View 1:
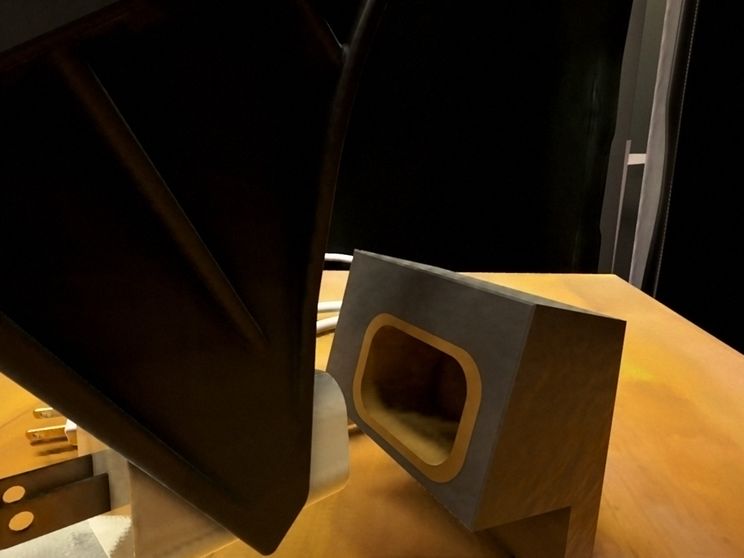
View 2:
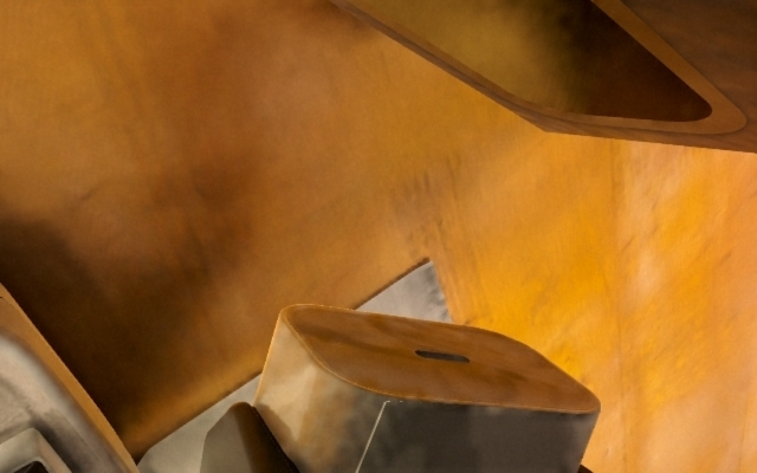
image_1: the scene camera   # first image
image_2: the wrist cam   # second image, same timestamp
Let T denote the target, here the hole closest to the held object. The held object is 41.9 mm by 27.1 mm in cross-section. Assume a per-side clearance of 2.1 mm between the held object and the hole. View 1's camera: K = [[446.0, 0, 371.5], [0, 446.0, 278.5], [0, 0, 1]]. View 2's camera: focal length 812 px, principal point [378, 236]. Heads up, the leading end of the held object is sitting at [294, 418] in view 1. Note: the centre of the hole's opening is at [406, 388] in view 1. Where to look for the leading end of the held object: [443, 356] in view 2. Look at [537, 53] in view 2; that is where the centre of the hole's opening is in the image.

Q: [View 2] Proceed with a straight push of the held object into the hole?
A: Not yet. Swing the held object's rear end 14° towards the camera, pivoting on its leading end. Turn it 14° clockwise, as seen from its rear end. Move the held object 8.1 mm towards the camera. Then slide it straight in.

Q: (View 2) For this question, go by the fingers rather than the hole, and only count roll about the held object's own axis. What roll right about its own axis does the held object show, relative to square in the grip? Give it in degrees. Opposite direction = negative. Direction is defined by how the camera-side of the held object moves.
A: 0
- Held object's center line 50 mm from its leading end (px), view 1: [42, 498]
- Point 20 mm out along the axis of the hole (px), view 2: [489, 209]
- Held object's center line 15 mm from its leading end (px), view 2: [409, 457]
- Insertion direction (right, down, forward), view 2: [0.30, -0.95, 0.04]
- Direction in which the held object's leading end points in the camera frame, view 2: [0.29, -0.94, -0.20]
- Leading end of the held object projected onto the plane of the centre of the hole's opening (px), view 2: [530, 71]
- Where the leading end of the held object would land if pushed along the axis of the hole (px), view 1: [414, 413]

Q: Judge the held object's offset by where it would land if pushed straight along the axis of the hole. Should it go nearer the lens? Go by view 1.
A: No

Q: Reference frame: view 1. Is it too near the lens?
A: Yes

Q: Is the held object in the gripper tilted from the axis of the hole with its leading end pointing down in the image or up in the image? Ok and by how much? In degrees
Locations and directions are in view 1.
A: Up, 13°

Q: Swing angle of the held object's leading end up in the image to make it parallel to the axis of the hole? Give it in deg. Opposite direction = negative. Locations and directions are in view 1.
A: -13
